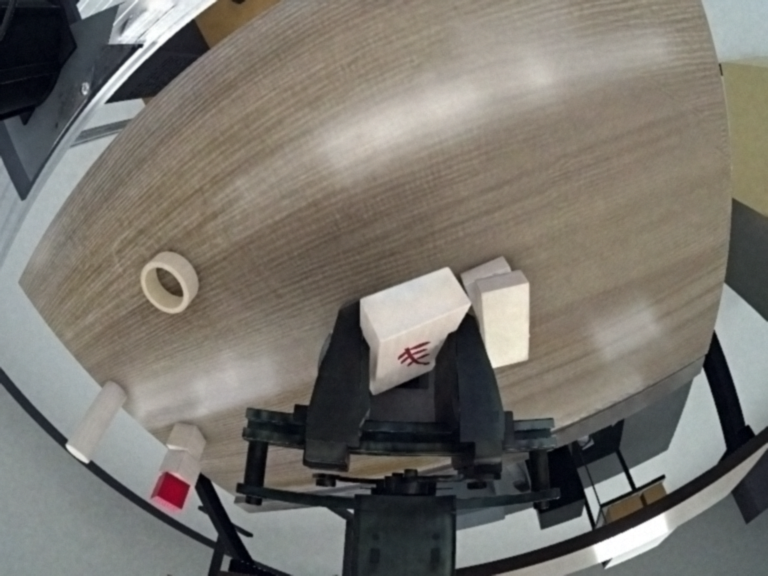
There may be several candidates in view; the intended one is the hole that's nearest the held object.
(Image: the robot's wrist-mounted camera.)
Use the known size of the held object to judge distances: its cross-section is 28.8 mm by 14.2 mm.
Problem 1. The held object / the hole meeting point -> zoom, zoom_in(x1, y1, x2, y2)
zoom_in(330, 280, 490, 440)
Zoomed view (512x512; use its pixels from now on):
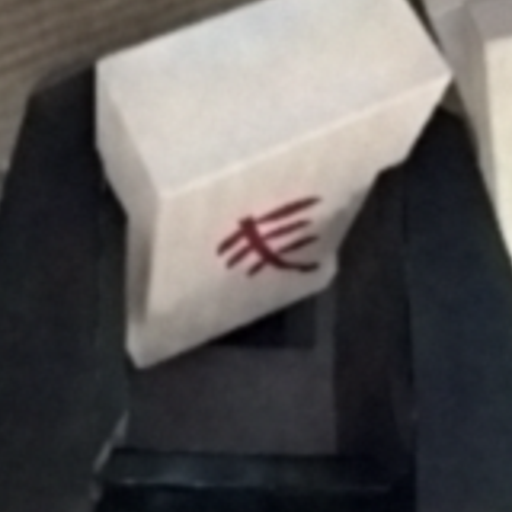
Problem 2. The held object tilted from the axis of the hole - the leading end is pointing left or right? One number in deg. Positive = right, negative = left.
0.2
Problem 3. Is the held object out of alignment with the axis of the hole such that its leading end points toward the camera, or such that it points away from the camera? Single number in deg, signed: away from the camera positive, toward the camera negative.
0.9
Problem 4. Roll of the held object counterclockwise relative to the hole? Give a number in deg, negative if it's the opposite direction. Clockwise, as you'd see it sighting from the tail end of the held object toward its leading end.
27.8
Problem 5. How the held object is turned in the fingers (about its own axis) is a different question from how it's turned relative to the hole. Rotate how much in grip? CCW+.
-27.2°
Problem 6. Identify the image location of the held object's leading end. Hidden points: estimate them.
[213, 283]
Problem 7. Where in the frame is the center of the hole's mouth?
[198, 281]
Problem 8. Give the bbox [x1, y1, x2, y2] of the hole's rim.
[74, 212, 316, 350]
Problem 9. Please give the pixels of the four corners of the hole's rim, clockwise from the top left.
[85, 212], [315, 228], [316, 350], [74, 336]
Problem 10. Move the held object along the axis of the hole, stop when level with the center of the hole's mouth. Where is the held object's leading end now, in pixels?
[212, 287]
